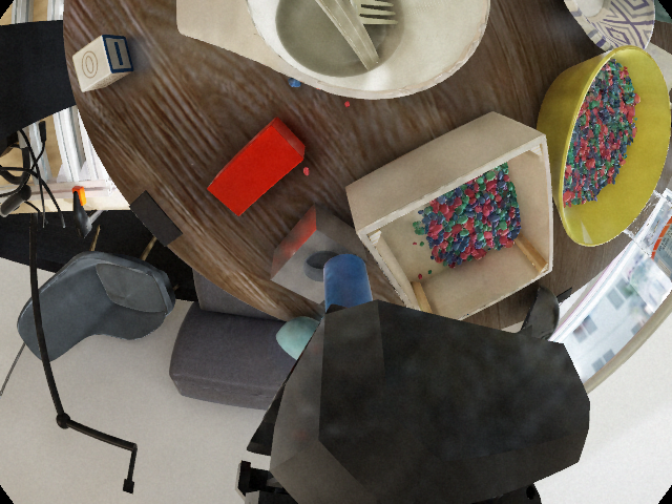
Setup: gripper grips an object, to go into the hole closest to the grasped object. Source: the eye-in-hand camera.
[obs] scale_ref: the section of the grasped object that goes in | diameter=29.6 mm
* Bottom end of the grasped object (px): (344, 269)
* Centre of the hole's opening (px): (323, 267)
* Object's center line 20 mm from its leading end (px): (347, 291)
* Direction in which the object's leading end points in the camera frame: [-0.07, -0.66, 0.75]
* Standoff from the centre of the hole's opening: 9.9 mm
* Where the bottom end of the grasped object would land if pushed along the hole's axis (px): (343, 260)
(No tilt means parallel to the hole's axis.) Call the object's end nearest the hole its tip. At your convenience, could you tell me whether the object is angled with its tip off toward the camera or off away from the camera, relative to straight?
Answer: Toward
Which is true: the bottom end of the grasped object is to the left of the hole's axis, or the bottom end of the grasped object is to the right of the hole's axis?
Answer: Right
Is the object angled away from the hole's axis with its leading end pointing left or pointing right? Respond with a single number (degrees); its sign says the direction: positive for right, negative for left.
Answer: 1
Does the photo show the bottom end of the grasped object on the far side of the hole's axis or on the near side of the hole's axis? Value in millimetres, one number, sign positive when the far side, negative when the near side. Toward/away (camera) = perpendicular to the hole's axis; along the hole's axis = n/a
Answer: -4.5
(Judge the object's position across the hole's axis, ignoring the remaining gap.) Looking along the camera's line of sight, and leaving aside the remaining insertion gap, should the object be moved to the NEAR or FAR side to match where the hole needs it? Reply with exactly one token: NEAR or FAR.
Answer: FAR
